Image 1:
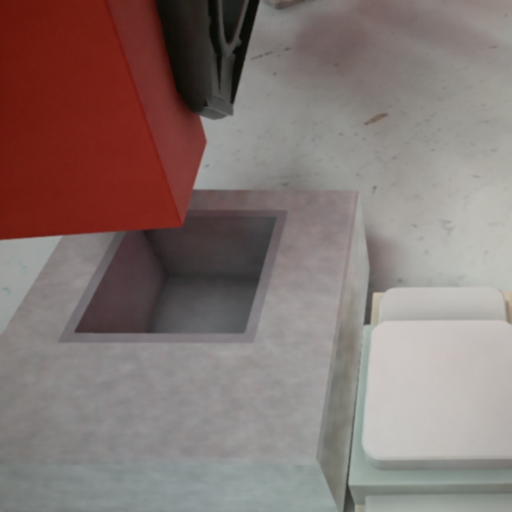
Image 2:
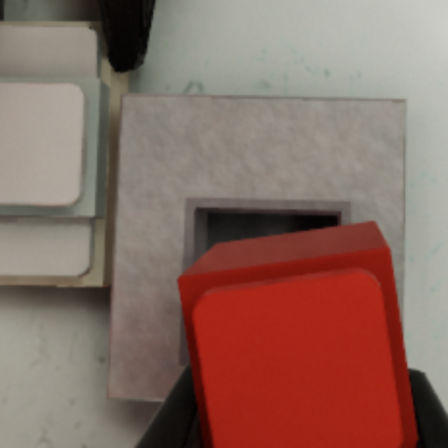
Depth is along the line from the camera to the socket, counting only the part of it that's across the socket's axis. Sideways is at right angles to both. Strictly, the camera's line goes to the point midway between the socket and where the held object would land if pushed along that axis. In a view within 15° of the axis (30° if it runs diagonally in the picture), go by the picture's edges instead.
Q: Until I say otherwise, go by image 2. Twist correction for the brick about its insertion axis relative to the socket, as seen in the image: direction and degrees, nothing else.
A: clockwise 10°
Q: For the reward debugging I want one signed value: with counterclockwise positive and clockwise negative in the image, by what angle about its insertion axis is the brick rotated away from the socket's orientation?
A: 10°
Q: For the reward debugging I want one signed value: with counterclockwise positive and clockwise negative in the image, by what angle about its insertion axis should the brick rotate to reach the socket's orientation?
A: -10°
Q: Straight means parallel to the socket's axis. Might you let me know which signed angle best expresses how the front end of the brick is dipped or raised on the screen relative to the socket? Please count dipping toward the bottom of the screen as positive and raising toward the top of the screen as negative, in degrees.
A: -8°
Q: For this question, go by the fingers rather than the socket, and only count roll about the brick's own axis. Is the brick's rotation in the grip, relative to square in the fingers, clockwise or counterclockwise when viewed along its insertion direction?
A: Counterclockwise
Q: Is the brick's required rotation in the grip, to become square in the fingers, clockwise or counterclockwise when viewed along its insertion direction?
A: Clockwise
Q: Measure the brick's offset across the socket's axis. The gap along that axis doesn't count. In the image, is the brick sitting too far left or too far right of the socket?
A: Right
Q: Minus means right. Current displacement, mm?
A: -9.1 mm
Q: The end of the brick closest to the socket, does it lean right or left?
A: It leans right.
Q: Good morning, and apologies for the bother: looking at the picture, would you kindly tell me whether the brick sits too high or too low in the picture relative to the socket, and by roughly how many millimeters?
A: Too low, by 4.9 mm
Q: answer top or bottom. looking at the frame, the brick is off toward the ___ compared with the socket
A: bottom
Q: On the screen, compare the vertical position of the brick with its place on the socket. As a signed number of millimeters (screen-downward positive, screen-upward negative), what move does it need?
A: -4.9 mm
